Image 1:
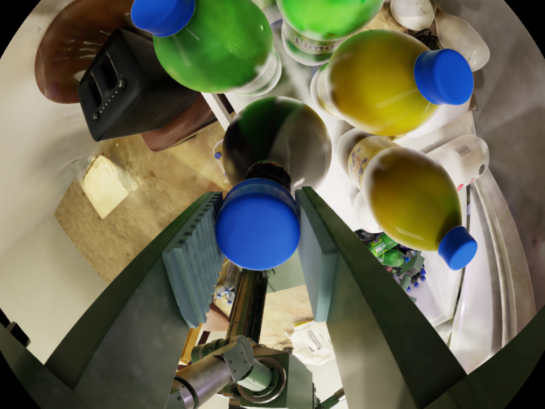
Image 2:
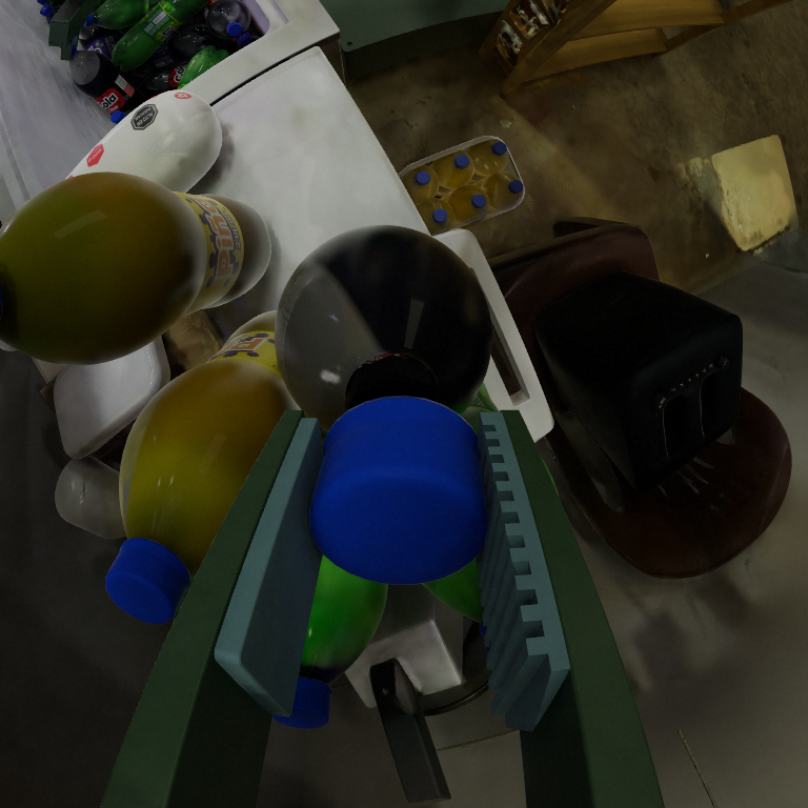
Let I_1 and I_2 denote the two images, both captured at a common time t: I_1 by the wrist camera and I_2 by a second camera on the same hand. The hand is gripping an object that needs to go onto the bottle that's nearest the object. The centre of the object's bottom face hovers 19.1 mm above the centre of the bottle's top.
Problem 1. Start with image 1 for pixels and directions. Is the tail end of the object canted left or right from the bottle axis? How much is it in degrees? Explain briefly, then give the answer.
Leading end at (259, 215)
10 mm back along its center line: (258, 226)
If it were straight, that would be at (255, 229)
The difference has a component of 1.8 px right
At about 2.72 px/mm, that's 1.8 / 2.72 = 0.7 mm
Its tail end leans asin(0.7 / 10) = 4° that way, so its leading end points left
Answer: 4° right

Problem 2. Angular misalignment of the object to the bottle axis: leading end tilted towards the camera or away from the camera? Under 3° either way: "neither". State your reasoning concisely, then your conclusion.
If it were straight, the object would be seen about 32° from end-on
It's seen about 22° from end-on
Its tail end leans 32 - 22 = 10° towards the camera, so its leading end points away from the camera
Answer: away
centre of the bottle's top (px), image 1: (264, 195)
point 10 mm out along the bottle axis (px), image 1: (261, 205)
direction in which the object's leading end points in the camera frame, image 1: [-0.02, -0.33, 0.94]
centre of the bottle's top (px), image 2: (396, 423)
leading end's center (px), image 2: (402, 466)
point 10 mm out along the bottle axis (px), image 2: (399, 443)
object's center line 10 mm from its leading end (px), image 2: (400, 502)
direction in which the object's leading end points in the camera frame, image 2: [0.03, -0.52, 0.85]
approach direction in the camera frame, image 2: [-0.08, -0.39, 0.92]
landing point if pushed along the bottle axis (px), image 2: (395, 423)
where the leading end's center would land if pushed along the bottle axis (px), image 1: (264, 195)

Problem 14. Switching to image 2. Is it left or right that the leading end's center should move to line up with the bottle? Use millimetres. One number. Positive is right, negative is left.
0.1
